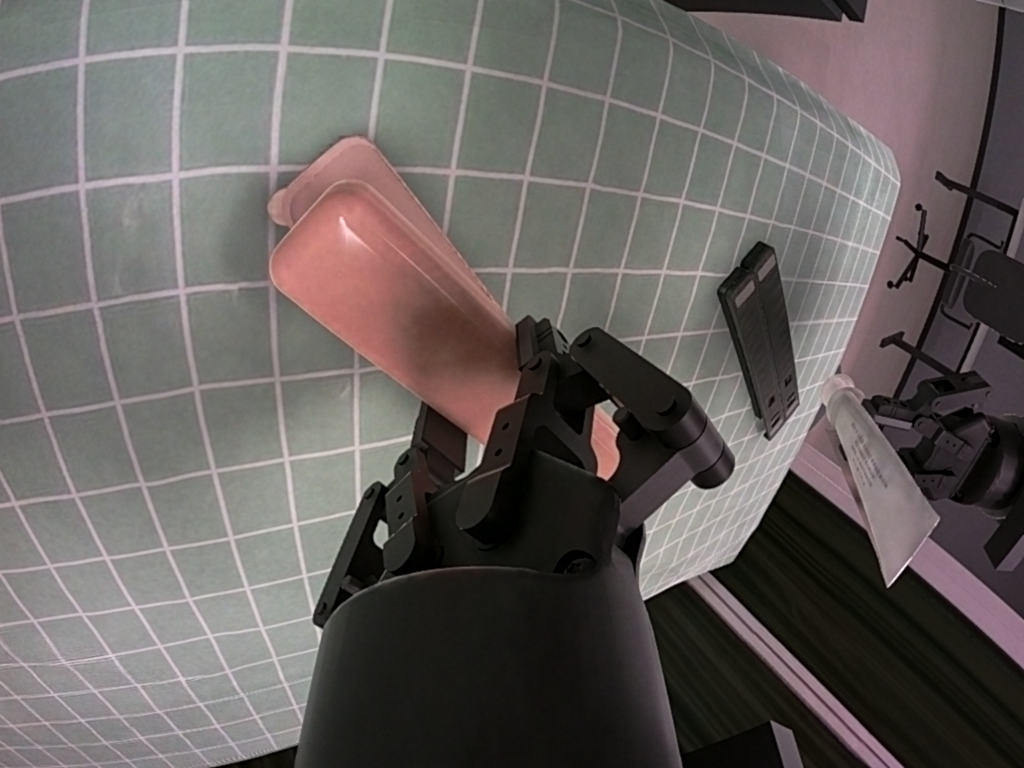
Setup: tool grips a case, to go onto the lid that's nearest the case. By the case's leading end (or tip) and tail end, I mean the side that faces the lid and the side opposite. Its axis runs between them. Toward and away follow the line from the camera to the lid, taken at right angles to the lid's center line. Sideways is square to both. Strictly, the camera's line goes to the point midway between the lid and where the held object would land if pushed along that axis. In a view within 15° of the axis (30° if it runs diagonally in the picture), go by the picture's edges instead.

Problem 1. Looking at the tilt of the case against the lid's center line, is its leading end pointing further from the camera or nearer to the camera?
Further
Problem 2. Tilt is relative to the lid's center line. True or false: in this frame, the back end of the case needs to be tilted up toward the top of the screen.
True
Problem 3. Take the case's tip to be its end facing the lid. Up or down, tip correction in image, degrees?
Down 21°
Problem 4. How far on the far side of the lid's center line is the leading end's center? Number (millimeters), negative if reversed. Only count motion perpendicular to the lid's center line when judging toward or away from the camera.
2.6
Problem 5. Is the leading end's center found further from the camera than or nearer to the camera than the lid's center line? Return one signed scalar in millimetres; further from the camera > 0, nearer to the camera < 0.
2.6
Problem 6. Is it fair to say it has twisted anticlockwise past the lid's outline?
Yes
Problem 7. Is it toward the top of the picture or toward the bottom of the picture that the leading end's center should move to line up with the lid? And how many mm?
Up, 2.2 mm
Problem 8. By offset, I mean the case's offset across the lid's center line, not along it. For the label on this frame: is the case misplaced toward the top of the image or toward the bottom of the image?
Bottom
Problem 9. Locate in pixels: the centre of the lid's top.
[445, 317]
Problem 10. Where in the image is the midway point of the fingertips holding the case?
[490, 376]
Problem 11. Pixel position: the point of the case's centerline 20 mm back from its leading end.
[492, 398]
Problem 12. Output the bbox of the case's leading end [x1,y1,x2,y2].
[282, 178, 632, 485]
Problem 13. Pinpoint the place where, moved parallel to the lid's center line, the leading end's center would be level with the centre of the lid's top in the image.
[445, 323]
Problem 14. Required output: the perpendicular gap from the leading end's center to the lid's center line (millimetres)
3.4 mm
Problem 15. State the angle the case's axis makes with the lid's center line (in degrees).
24°
